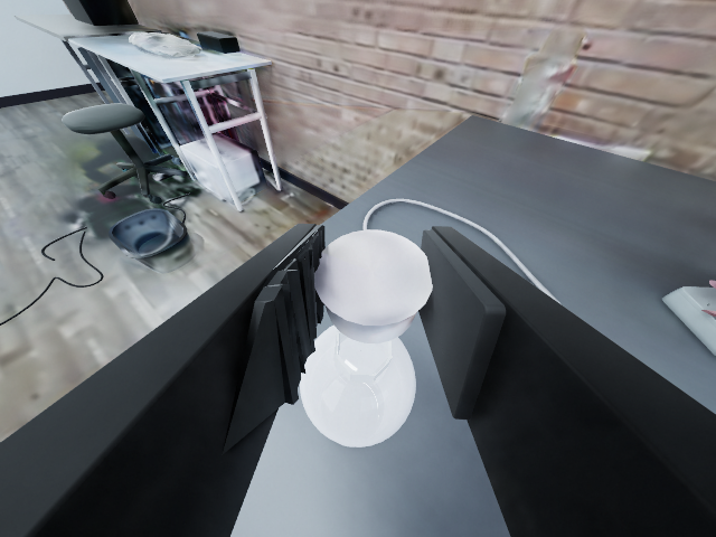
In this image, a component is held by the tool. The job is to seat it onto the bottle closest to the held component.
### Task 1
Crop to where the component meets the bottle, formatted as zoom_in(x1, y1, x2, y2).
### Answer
zoom_in(250, 210, 450, 410)
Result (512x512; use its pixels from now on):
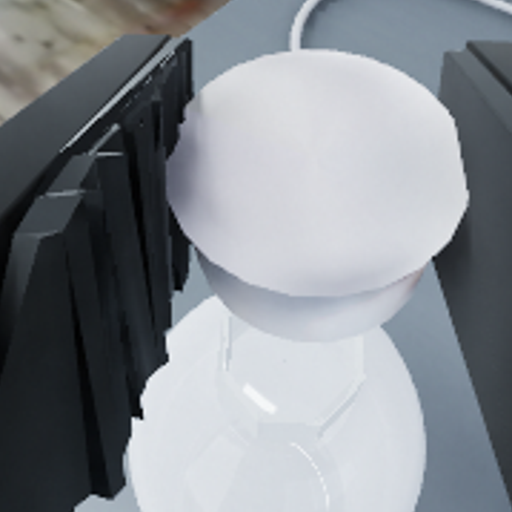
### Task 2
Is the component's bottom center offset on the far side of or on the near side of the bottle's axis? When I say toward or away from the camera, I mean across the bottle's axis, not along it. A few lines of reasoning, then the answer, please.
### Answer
Bottom at [311, 228], bottle at [291, 345]
Gap along the axis ≈ 29.5 mm
Pushed straight on, it lands at [296, 314]
Its miss has a component of 30.8 px to the far side
Scale that way ≈ 5.63 px/mm
Offset = 30.8 / 5.63 = 5.5 mm
Answer: Far side
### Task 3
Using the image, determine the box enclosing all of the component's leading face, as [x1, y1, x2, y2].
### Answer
[195, 138, 428, 343]
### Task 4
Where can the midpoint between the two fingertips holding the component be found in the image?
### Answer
[313, 140]
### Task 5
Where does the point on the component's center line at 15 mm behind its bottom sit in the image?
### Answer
[315, 161]
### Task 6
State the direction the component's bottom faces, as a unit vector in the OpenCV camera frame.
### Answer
[0.02, 0.62, 0.79]
